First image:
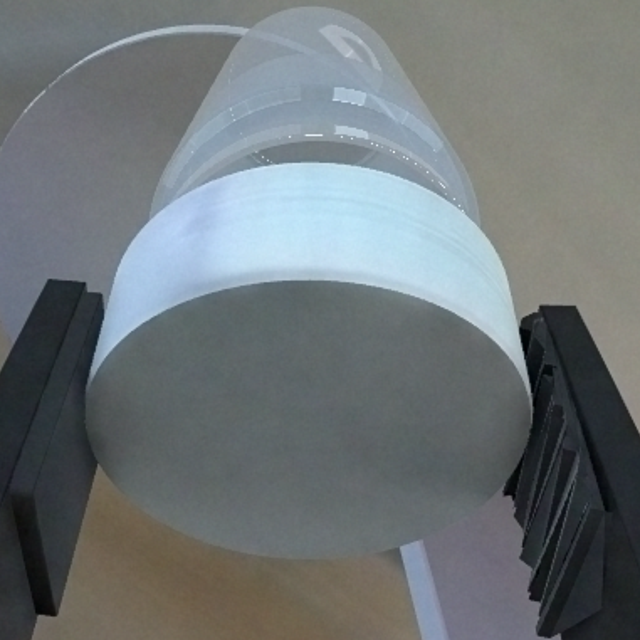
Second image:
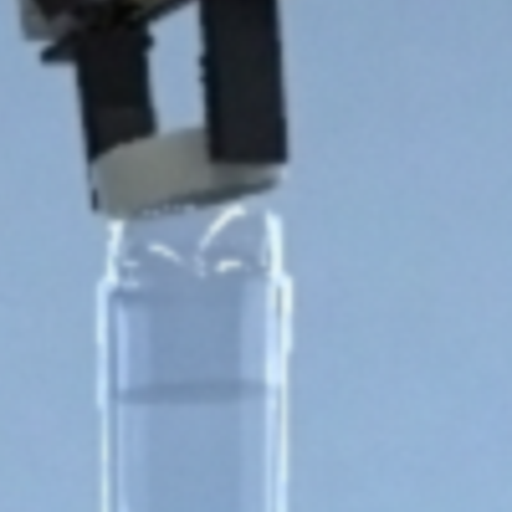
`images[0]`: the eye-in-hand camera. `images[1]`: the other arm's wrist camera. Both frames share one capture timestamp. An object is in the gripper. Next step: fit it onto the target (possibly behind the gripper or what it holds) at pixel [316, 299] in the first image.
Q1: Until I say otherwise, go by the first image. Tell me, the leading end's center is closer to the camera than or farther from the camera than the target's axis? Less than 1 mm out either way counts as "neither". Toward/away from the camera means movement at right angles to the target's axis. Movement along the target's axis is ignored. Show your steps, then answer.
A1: The first image: leading end at (310, 327), target at (316, 299)
The second image: leading end at (195, 201), target at (196, 226)
Let g be the gap along the axis, d the offset away from the first image's camera, and s the offset to the right in the first image
s ≈ -1.1 mm
In the first image it looks 4.8 mm out along the axis: 0.45 g + 0.89 d + 0.01 s = 4.8
In the second image it looks 10.9 mm out along the axis: 0.97 g + 0.16 d + 0.19 s = 10.9
Solving: g = 11.5 mm, d = -0.4 mm
So: neither

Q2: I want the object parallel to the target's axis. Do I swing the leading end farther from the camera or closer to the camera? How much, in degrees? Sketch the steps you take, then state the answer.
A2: If it were straight, the object would be seen about 29° from end-on
It's seen about 44° from end-on
Its rear end leans 44 - 29 = 15° farther from the camera, so its leading end points closer to the camera
So: 15° farther
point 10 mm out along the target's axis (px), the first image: (317, 325)
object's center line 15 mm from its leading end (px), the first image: (310, 392)
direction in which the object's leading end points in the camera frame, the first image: [0.04, -0.52, 0.86]
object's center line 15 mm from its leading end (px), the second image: (187, 168)
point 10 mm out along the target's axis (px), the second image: (196, 204)
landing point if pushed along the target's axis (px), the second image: (195, 227)
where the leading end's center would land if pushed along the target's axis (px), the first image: (310, 297)
